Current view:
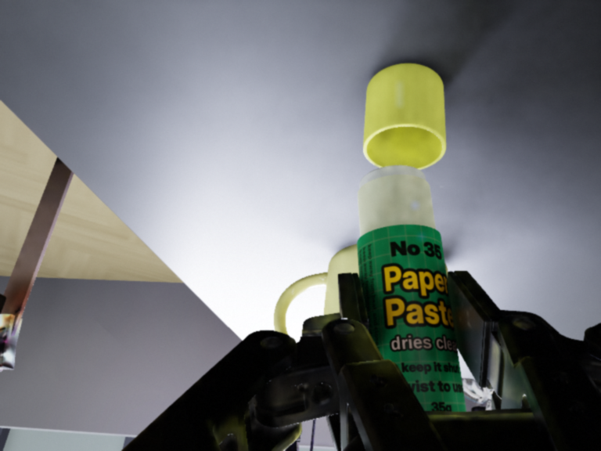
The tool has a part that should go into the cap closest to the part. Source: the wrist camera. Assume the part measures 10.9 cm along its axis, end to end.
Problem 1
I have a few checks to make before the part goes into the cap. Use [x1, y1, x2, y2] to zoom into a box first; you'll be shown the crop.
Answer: [170, 30, 530, 390]
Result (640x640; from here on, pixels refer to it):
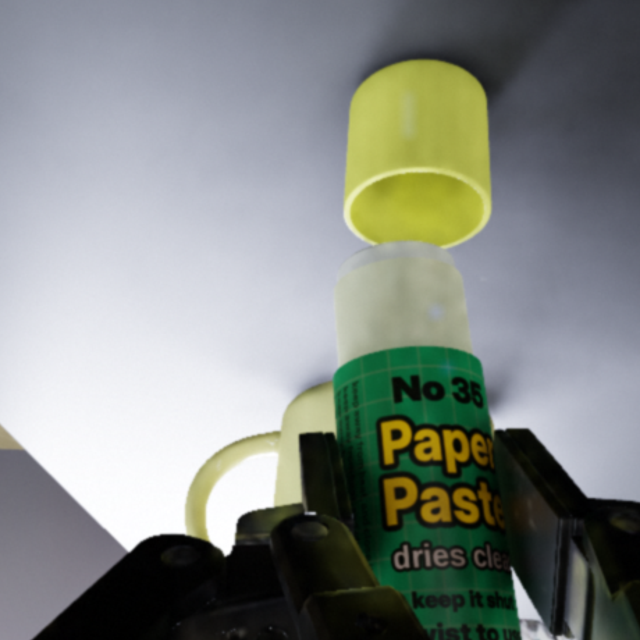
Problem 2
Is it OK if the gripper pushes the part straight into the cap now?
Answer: Not yet. Tilt the part's back end 6° to the left and 4° nearer to the camera, pivoting on its leading end. Move the part 4 mm to the right and 7 mm nearer to the camera. Then slide it straight in.
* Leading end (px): (395, 268)
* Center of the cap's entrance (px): (416, 213)
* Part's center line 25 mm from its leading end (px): (406, 376)
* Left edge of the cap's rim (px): (349, 214)
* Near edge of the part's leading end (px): (395, 239)
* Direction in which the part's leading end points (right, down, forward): [-0.02, -0.92, 0.40]
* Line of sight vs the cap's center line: 55°
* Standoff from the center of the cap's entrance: 9 mm
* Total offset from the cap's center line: 8 mm
